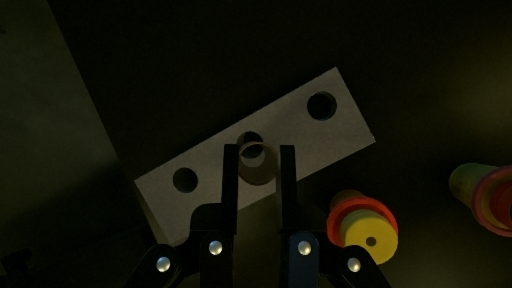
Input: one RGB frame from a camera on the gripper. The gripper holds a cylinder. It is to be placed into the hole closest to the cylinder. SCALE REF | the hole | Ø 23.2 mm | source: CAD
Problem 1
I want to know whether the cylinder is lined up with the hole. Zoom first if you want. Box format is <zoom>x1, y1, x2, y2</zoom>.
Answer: <zoom>200, 110, 300, 210</zoom>
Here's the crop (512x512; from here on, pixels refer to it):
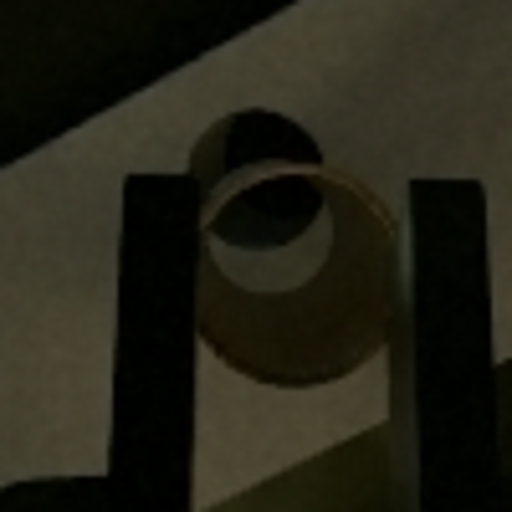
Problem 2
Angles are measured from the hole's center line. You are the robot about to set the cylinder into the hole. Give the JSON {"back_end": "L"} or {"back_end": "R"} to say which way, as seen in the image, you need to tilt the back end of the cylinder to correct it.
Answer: {"back_end": "L"}
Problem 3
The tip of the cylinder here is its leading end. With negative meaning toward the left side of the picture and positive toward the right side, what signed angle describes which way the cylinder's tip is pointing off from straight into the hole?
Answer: -10°
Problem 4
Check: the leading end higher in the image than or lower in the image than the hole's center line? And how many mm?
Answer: Lower, 6.5 mm
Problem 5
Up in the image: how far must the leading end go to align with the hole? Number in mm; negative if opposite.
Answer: 6.5
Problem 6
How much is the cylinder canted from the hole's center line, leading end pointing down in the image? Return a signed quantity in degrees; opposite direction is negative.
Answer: 6
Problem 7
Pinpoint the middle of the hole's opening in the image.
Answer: (255, 180)
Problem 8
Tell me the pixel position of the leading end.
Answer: (269, 230)
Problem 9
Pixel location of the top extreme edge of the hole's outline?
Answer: (255, 109)
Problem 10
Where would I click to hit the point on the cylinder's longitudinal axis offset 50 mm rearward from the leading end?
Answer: (282, 251)
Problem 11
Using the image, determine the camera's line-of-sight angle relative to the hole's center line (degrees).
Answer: 12 degrees
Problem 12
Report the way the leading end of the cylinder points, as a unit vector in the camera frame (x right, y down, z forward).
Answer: [-0.04, -0.01, 1.00]
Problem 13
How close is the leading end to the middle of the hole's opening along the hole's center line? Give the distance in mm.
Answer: Can't tell exactly from nearly end-on: probably 2 to 27 mm. A look from the side would settle it.
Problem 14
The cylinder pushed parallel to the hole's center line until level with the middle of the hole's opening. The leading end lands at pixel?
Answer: (279, 220)
